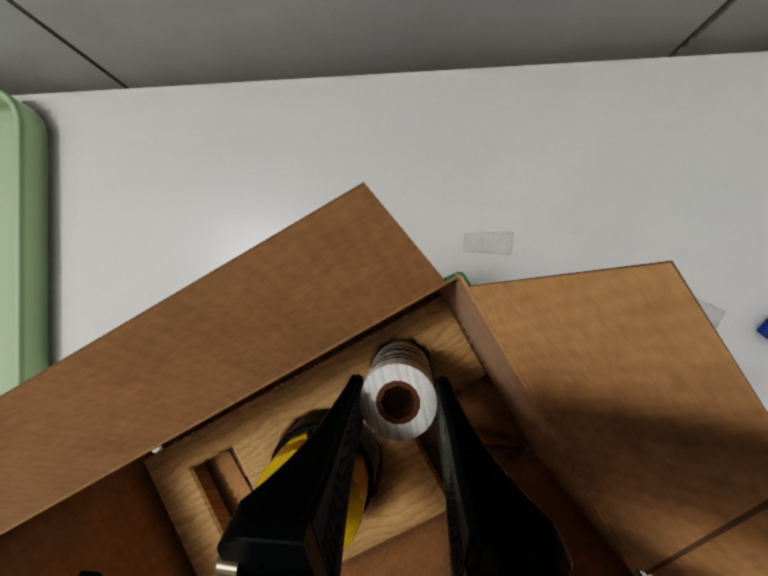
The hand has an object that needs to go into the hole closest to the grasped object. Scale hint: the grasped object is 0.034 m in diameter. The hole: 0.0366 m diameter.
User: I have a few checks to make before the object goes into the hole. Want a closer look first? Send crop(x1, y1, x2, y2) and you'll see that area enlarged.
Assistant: crop(360, 310, 480, 430)
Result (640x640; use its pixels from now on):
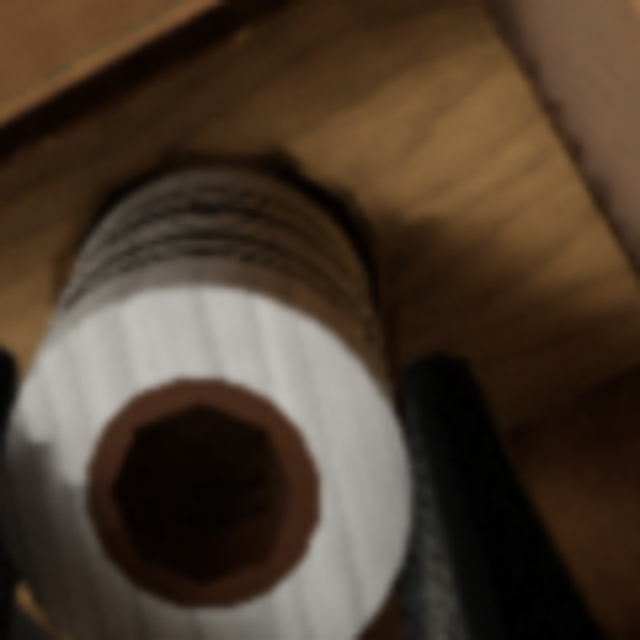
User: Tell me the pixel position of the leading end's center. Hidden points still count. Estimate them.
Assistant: [219, 319]
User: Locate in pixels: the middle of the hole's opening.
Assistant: [223, 314]
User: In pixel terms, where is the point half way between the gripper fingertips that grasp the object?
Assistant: [207, 414]
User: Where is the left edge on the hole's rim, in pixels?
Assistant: [52, 310]
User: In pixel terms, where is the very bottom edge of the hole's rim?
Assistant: [223, 487]
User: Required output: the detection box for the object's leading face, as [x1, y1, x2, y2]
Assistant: [69, 169, 371, 470]
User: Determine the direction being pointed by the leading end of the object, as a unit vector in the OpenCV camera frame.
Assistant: [0.09, -0.02, 1.00]
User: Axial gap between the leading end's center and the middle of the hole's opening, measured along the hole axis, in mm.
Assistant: Hard to tell from nearly end-on: roughly 0 to 19 mm. A side view would settle it.
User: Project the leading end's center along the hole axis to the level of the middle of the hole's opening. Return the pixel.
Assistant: [220, 311]
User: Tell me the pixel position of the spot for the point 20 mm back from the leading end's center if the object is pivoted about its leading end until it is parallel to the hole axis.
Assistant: [213, 373]
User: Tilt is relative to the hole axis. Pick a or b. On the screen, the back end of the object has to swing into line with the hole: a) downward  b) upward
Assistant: b
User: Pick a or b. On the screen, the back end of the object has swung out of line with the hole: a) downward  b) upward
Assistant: a
